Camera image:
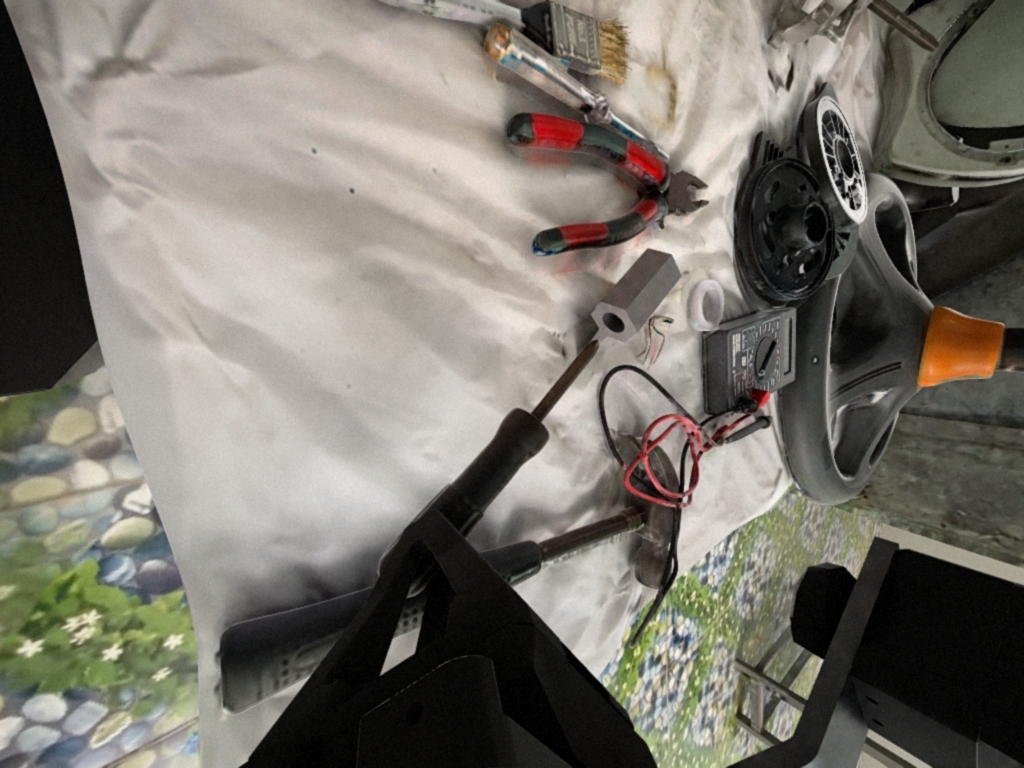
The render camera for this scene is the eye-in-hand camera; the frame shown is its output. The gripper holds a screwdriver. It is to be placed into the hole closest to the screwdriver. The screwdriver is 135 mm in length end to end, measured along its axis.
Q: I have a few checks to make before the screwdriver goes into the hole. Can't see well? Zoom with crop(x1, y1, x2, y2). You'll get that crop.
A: crop(550, 300, 670, 420)
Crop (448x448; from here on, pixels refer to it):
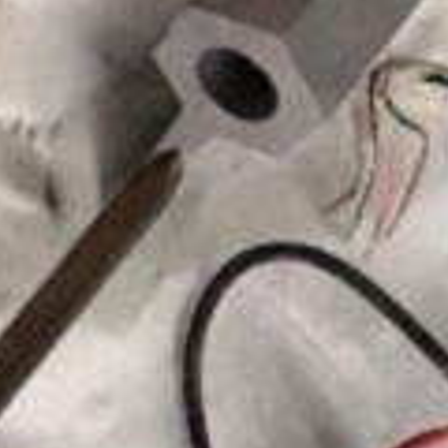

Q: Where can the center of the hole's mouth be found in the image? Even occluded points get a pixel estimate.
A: (236, 85)

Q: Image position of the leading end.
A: (180, 150)

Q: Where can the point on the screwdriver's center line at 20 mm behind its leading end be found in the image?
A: (85, 262)

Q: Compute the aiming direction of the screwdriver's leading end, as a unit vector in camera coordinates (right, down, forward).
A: [0.64, -0.71, 0.30]

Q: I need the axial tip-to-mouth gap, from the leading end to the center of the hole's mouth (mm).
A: 15.9

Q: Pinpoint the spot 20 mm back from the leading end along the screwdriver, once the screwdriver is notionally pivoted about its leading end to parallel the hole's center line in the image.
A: (90, 258)

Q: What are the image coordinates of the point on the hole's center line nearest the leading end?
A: (170, 164)

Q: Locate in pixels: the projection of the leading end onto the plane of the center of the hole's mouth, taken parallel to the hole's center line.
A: (247, 70)

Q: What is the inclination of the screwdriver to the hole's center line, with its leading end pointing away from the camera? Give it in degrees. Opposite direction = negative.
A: -4

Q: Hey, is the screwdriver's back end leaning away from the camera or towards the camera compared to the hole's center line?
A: Away

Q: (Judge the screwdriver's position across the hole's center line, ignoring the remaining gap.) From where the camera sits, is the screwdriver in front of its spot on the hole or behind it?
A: in front

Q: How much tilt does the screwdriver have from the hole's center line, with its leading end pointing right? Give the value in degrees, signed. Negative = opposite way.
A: 0
